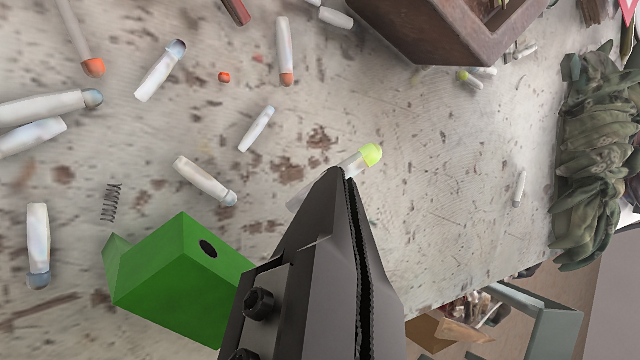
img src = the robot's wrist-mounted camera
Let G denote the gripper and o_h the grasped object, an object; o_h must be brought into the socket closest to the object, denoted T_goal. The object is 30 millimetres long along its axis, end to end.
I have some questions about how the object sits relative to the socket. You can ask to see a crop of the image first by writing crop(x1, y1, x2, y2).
crop(130, 120, 360, 350)
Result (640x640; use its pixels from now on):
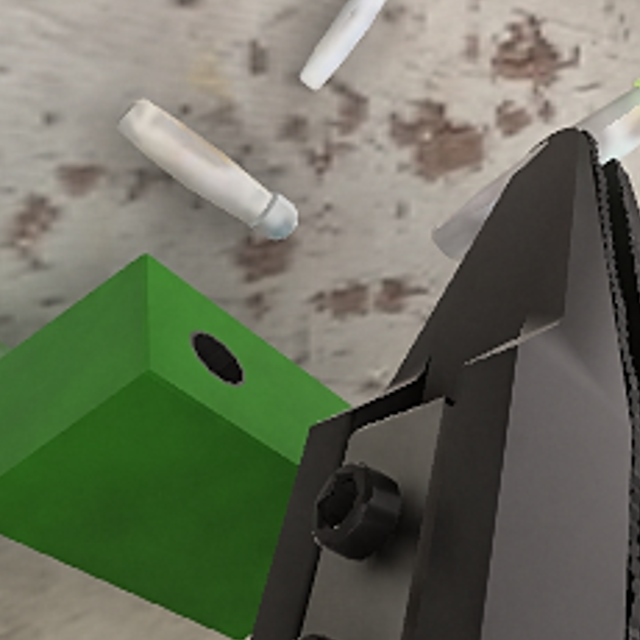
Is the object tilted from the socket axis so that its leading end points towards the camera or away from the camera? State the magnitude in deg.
1 degree away
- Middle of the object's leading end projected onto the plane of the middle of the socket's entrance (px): (232, 399)
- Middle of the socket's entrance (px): (218, 358)
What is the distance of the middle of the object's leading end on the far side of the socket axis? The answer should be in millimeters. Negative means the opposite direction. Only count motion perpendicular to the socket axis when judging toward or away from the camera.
-3
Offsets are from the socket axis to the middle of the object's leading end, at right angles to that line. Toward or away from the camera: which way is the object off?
Toward the camera
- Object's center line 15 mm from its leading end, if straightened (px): (565, 161)
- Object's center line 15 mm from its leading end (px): (566, 163)
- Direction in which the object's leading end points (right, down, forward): [-0.82, 0.57, 0.10]
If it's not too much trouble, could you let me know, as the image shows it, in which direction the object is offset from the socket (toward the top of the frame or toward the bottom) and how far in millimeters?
Toward the bottom of the frame, 4 mm
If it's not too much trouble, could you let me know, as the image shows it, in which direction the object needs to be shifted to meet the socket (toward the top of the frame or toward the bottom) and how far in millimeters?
Toward the top of the frame, 4 mm
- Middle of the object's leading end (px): (442, 249)
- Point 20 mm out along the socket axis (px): (371, 248)
